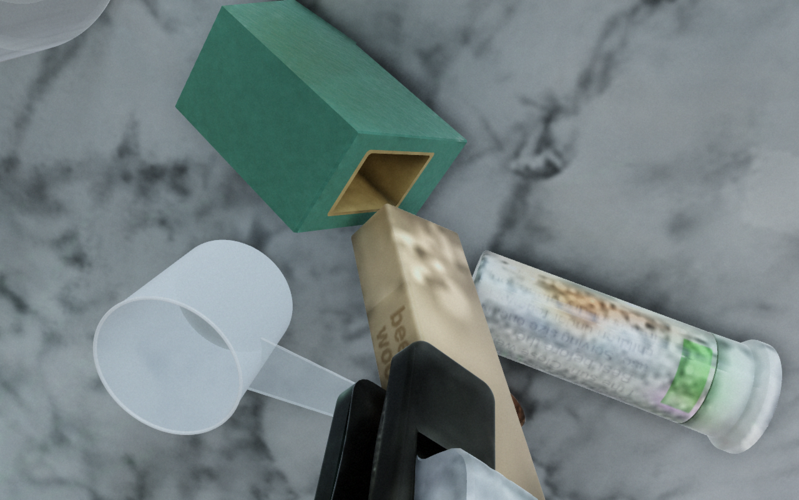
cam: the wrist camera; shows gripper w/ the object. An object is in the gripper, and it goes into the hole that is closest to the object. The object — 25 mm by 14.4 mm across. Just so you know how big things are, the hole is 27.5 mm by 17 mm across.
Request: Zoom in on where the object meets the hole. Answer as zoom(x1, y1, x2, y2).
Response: zoom(260, 90, 570, 400)
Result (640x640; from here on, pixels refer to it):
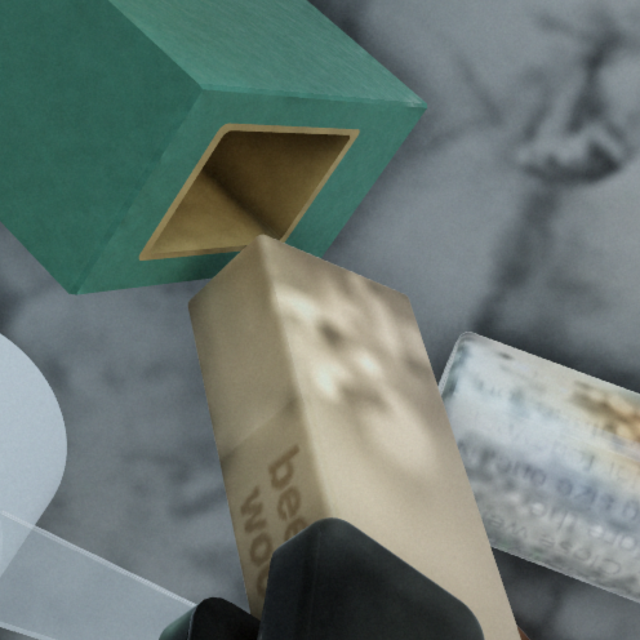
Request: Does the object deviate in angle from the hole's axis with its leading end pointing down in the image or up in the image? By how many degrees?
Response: Up, 24°
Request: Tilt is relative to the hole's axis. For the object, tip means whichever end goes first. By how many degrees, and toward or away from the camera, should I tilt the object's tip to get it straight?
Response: 22 degrees, toward the camera.
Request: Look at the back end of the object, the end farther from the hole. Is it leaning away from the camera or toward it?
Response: Toward it
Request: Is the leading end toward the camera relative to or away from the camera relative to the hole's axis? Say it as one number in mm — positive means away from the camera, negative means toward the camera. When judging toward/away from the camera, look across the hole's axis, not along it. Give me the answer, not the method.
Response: 12
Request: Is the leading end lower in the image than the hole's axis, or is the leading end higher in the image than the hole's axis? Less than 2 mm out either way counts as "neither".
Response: Lower
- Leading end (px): [299, 297]
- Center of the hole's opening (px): [255, 191]
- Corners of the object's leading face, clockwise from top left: [183, 301], [259, 229], [410, 293], [334, 356]
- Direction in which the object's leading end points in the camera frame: [-0.20, -0.78, 0.59]
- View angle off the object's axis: 53°
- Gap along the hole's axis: 9 mm
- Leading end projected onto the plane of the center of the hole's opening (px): [252, 252]
